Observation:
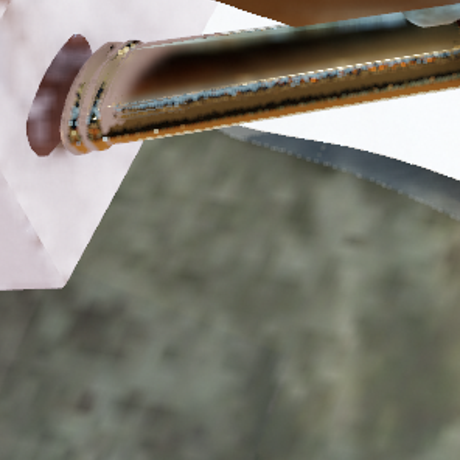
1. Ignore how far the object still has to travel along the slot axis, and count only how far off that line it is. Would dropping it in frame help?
No
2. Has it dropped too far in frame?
Yes
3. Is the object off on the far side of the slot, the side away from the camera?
Yes
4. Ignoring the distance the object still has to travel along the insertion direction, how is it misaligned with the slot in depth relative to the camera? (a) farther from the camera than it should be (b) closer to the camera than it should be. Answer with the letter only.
a
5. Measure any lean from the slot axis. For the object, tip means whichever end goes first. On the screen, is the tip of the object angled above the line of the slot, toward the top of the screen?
No
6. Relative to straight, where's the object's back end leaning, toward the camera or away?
It's leaning toward the camera.
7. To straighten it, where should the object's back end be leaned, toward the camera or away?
It should be leaned away from the camera.
